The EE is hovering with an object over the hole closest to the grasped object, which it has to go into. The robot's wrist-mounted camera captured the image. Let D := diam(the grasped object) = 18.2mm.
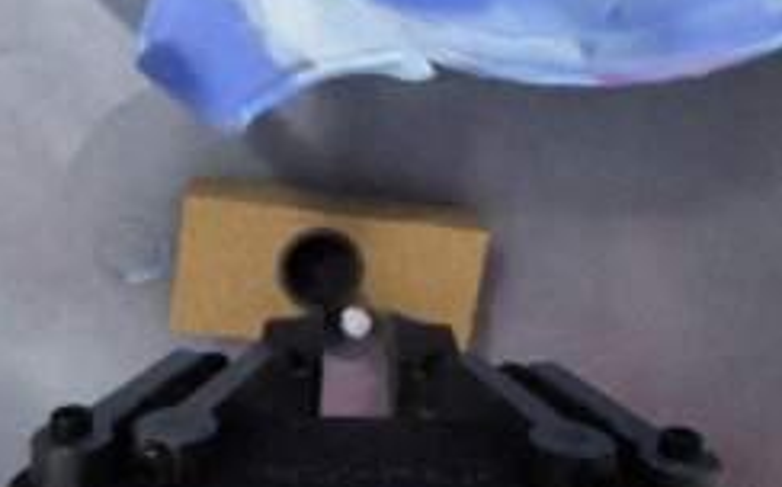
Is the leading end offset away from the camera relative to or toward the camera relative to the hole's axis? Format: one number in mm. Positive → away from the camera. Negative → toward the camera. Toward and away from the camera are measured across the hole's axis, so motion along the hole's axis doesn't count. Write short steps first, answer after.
Leading end at (351, 325), hole at (321, 270)
Gap along the axis ≈ 12.3 mm
Pushed straight in, it lands at (346, 310)
Its miss has a component of 45.3 px away from the camera
Scale that way ≈ 3.53 px/mm
Offset = 45.3 / 3.53 = 12.8 mm
Answer: 12.8
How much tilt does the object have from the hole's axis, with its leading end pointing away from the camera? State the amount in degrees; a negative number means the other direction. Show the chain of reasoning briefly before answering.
Leading end at (351, 325)
30 mm back along its center line: (356, 321)
If it were straight, that would be at (366, 370)
The difference has a component of 46.2 px toward the camera
At about 4.15 px/mm, that's 46.2 / 4.15 = 11.1 mm
Its tail end leans asin(11.1 / 30) = 22° that way, so its leading end points away from the camera
Answer: 22
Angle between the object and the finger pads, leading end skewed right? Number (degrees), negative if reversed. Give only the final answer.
-1
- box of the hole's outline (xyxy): [284, 235, 357, 305]
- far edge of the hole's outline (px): (331, 303)
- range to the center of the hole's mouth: 24.6 cm
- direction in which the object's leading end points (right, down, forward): [-0.01, 0.16, 0.99]
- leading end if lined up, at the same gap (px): (325, 284)
